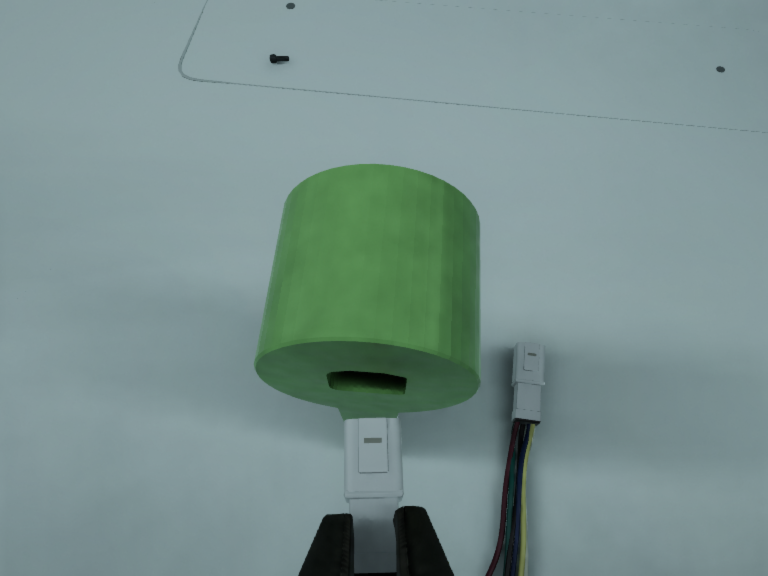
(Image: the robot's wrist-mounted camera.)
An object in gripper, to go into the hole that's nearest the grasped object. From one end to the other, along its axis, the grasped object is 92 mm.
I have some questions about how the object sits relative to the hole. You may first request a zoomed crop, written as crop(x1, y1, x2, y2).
crop(230, 316, 490, 576)
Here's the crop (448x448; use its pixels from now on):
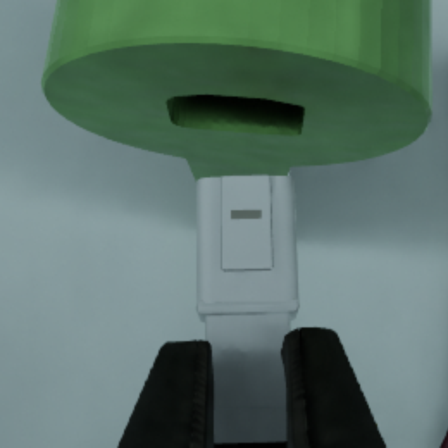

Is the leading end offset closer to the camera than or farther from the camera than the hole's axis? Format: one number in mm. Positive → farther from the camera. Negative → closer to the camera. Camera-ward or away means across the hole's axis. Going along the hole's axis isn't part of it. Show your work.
Leading end at (246, 181), hole at (235, 115)
Gap along the axis ≈ 8.5 mm
Pushed straight in, it lands at (252, 109)
Its miss has a component of 7.5 px closer to the camera
Scale that way ≈ 2.61 px/mm
Offset = 7.5 / 2.61 = 2.9 mm
So: -2.9

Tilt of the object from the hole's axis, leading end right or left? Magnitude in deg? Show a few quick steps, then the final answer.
Leading end at (246, 181)
20 mm back along its center line: (241, 375)
If it were straight, that would be at (229, 374)
The difference has a component of 11.6 px right
At about 9.68 px/mm, that's 11.6 / 9.68 = 1.2 mm
Its tail end leans asin(1.2 / 20) = 3° that way, so its leading end points left
So: left, 3°

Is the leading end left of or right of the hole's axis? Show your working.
Leading end at (246, 181), hole at (235, 115)
Gap along the axis ≈ 8.5 mm
Pushed straight in, it lands at (252, 109)
Its miss has a component of 16.2 px right
Scale that way ≈ 8.48 px/mm
Offset = 16.2 / 8.48 = 1.9 mm
So: right

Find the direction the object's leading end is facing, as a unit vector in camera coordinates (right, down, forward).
[0.02, -0.89, 0.45]
